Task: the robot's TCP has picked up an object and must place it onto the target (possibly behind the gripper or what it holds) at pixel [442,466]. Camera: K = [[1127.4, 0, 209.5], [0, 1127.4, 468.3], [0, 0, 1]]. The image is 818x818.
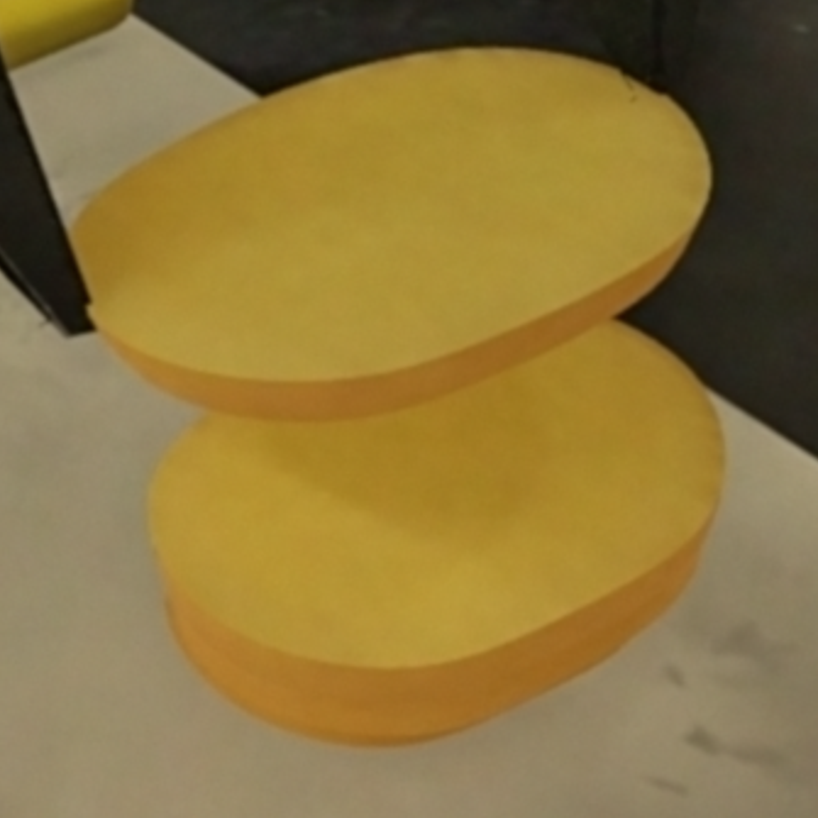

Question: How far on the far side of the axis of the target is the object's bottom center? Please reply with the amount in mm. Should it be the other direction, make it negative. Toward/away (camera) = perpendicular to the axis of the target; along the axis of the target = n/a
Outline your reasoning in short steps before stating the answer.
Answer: Bottom at (387, 236), target at (442, 466)
Gap along the axis ≈ 26.2 mm
Pushed straight on, it lands at (384, 399)
Its miss has a component of 64.7 px away from the camera
Scale that way ≈ 5.82 px/mm
Offset = 64.7 / 5.82 = 11.1 mm
Final answer: 11.1

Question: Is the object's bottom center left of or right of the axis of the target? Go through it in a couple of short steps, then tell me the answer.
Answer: Bottom at (387, 236), target at (442, 466)
Gap along the axis ≈ 26.2 mm
Pushed straight on, it lands at (384, 399)
Its miss has a component of 60.0 px left
Scale that way ≈ 8.05 px/mm
Offset = 60.0 / 8.05 = 7.5 mm
Final answer: left

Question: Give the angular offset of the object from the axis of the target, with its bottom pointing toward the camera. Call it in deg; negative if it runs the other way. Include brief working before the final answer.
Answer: If it were straight, the object would be seen about 52° from end-on
It's seen about 54° from end-on
Its rear end leans 54 - 52 = 2° away from the camera, so its bottom points toward the camera
Final answer: 2

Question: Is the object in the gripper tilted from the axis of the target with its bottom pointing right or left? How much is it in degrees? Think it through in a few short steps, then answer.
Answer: Bottom at (387, 236)
10 mm back along its center line: (387, 159)
If it were straight, that would be at (388, 160)
The difference has a component of 1.5 px left
At about 9.54 px/mm, that's 1.5 / 9.54 = 0.2 mm
Its rear end leans asin(0.2 / 10) = 1° that way, so its bottom points right
Final answer: 1° right
